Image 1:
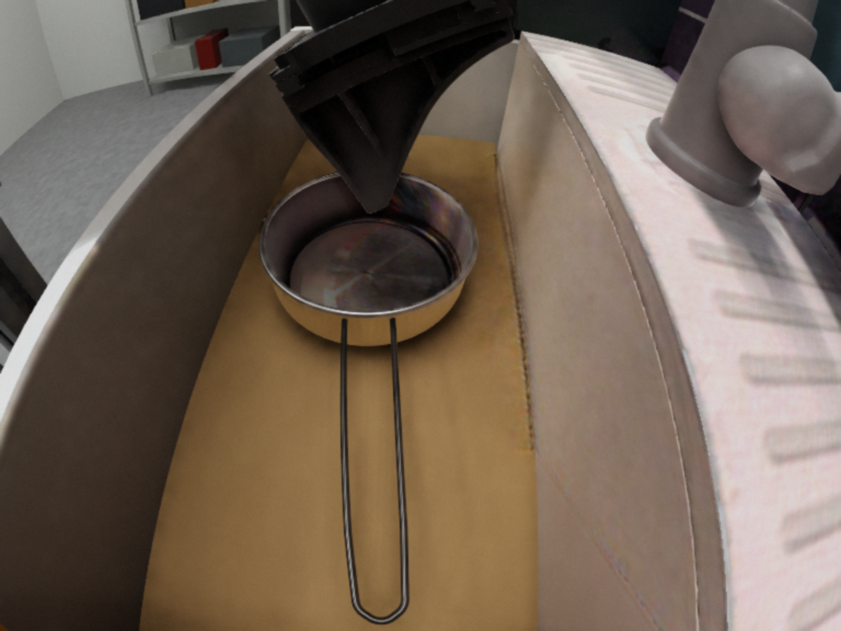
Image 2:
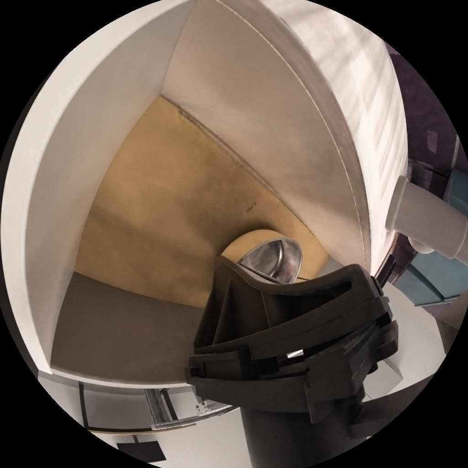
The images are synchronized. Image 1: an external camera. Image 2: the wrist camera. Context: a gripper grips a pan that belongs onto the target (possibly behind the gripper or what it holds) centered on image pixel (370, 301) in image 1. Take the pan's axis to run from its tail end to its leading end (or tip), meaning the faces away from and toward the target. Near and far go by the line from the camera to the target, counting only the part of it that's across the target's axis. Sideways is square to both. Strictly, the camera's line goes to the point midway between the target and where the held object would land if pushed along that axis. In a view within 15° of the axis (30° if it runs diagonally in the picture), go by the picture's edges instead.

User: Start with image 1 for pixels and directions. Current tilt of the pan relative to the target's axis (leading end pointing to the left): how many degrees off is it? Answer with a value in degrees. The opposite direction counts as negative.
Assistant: 2

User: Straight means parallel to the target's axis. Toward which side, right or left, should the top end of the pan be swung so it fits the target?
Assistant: left

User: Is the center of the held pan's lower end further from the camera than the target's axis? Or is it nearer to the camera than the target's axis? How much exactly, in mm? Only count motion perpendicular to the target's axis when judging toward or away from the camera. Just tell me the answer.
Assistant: 15.3 mm further

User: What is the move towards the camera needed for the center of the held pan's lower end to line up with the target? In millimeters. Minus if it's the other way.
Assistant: 15.3

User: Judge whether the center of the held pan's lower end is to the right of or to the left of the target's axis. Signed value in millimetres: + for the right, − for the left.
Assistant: -0.4
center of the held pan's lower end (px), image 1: (368, 274)
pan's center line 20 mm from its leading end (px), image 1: (368, 245)
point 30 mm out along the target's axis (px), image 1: (368, 257)
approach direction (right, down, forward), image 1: [-0.07, 0.60, 0.80]
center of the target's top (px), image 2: (258, 266)
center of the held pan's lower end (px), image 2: (249, 266)
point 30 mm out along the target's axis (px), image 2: (273, 282)
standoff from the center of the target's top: 2.4 mm
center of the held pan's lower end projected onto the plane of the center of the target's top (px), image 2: (248, 265)
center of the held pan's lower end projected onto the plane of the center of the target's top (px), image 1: (368, 277)
